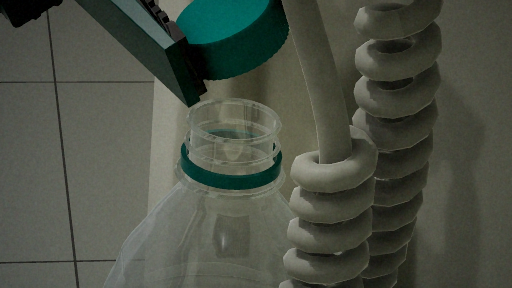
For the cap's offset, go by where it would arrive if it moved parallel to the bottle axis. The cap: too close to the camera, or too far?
Too far

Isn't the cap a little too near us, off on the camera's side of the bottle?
No

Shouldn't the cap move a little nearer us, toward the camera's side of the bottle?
Yes

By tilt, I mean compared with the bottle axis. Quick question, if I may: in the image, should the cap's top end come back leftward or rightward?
It should come back 26° rightward.

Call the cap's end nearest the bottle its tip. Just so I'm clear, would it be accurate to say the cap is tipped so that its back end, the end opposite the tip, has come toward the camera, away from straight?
Yes

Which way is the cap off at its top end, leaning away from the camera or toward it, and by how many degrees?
Toward the camera, 9°

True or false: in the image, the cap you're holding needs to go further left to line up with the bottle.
False
